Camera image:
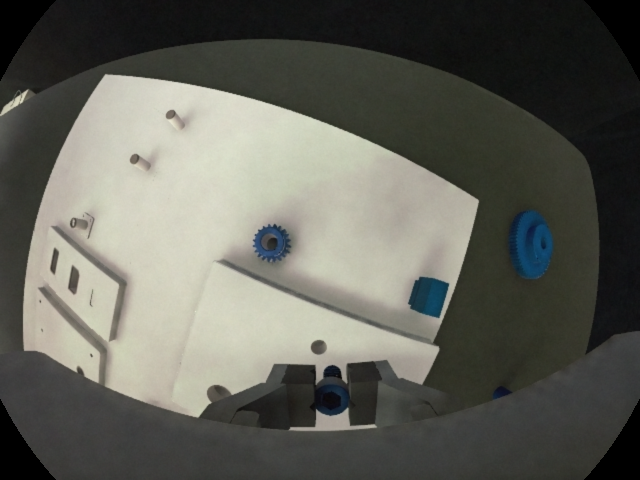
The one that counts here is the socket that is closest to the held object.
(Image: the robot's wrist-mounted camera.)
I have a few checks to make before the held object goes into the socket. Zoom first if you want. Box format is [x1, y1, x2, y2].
[270, 310, 380, 420]
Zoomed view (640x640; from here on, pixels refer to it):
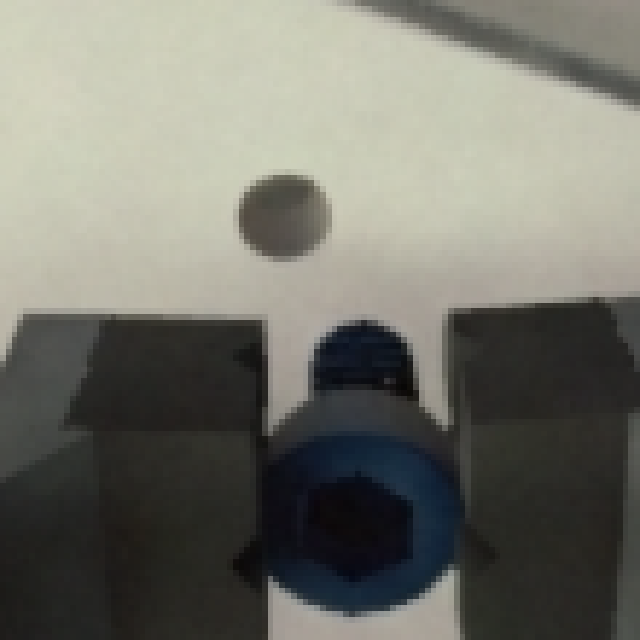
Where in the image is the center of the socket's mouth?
(285, 217)
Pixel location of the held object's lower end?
(362, 366)
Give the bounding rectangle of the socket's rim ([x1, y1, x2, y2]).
[238, 174, 330, 258]
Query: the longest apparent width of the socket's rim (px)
93 px
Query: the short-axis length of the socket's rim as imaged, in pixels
83 px
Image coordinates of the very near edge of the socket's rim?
(275, 175)
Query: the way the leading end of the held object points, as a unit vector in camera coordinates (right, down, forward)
[0.06, 0.18, 0.98]
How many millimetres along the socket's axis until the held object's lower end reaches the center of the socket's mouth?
34.2 mm
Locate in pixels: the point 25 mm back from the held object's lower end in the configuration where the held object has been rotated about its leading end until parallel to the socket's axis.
(410, 537)
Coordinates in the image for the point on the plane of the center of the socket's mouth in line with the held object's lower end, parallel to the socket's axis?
(322, 217)
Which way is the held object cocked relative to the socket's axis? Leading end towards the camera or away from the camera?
Away
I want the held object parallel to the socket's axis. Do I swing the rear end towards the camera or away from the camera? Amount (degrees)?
Away, 7°
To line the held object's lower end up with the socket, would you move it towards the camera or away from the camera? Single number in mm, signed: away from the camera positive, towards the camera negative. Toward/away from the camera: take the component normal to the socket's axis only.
-0.8
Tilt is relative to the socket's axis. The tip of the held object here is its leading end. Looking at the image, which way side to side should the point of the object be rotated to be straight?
Left
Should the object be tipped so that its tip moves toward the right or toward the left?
Its tip should move toward the left.
